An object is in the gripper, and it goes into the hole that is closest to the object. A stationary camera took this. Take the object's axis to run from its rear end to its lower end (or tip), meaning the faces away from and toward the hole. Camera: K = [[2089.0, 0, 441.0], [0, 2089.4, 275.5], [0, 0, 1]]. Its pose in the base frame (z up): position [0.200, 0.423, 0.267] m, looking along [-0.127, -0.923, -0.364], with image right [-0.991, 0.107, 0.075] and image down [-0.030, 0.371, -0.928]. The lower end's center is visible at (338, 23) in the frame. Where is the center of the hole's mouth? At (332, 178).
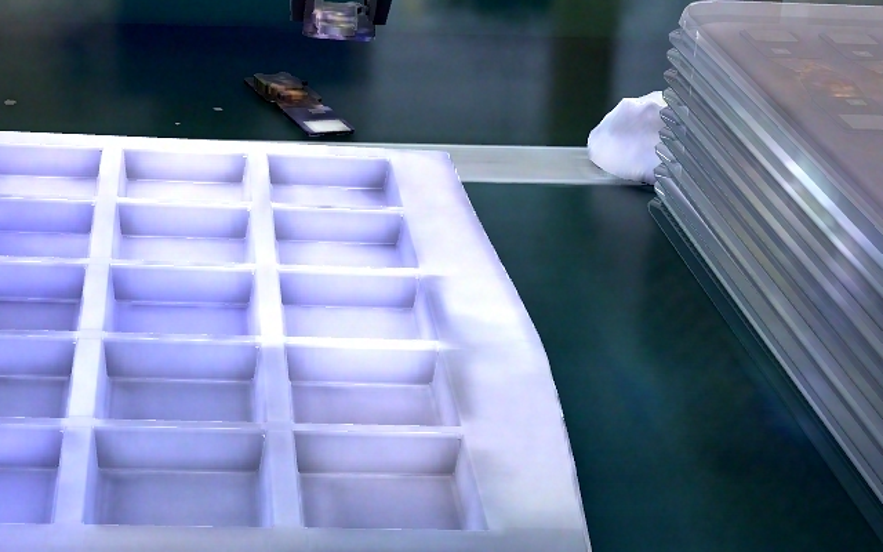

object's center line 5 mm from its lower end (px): (339, 10)
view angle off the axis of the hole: 71 degrees
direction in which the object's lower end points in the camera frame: [-0.09, 0.92, 0.39]
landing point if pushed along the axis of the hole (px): (330, 167)
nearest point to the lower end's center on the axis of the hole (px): (341, 32)

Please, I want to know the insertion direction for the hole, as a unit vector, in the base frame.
[0.00, 0.00, -1.00]

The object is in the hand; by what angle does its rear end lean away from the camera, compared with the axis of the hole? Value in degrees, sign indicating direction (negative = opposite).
-1

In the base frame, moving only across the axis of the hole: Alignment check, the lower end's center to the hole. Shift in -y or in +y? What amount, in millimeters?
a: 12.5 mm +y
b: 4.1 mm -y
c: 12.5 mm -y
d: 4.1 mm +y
a

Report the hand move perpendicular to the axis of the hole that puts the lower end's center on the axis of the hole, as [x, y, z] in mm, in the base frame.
[-0.1, 12.5, 0.0]

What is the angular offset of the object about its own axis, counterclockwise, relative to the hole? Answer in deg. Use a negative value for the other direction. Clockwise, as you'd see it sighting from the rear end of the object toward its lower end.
-4

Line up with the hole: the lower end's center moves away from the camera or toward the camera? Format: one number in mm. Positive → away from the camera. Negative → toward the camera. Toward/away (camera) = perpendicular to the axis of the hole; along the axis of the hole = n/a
-12.5

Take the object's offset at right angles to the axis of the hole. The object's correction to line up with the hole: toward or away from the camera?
Toward

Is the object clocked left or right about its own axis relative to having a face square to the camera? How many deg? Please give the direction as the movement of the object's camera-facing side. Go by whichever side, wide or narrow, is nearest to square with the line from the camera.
right, 1 degree

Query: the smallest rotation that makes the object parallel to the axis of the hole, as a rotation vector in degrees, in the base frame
[1, 1, 0]
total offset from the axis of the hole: 12.5 mm
